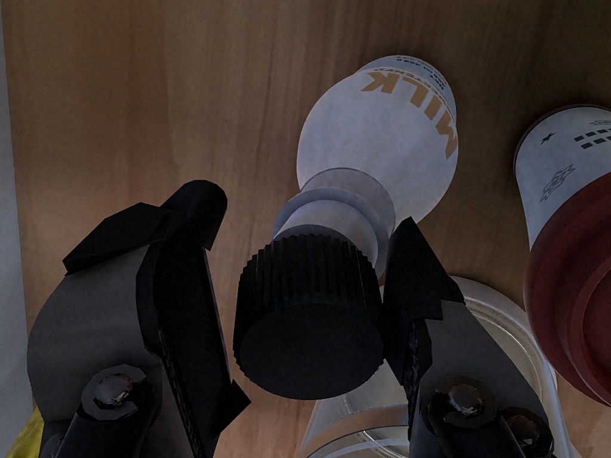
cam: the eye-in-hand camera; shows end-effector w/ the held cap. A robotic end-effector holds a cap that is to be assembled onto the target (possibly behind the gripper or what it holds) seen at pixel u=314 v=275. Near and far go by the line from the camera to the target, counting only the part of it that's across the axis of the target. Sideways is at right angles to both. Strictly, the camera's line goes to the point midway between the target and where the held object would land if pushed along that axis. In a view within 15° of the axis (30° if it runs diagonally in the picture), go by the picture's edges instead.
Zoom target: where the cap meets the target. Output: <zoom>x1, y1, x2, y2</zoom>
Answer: <zoom>210, 170, 420, 380</zoom>
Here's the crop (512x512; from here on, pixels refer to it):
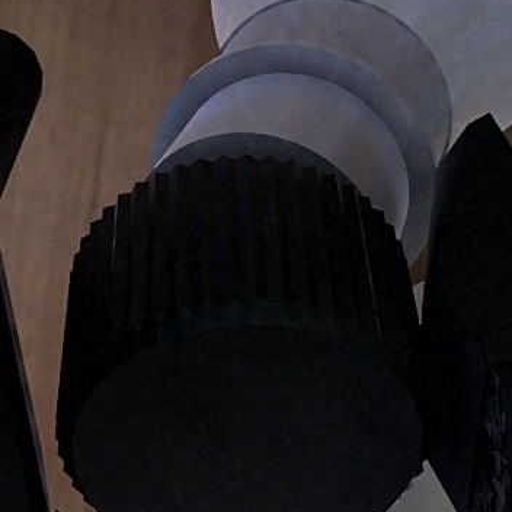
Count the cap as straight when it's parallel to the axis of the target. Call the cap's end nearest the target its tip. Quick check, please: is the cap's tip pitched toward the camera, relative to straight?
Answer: Yes
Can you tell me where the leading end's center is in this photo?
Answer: (239, 289)
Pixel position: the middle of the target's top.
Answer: (253, 256)
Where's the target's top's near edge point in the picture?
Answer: (309, 147)
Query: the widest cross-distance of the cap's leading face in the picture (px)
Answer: 338 px
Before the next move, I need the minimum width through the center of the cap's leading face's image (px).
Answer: 251 px
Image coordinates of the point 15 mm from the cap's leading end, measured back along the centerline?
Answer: (245, 410)
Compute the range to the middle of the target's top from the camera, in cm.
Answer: 13.2 cm
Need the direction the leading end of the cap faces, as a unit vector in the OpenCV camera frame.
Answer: [-0.03, -0.59, 0.81]
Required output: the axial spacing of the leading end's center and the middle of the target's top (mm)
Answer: 7 mm
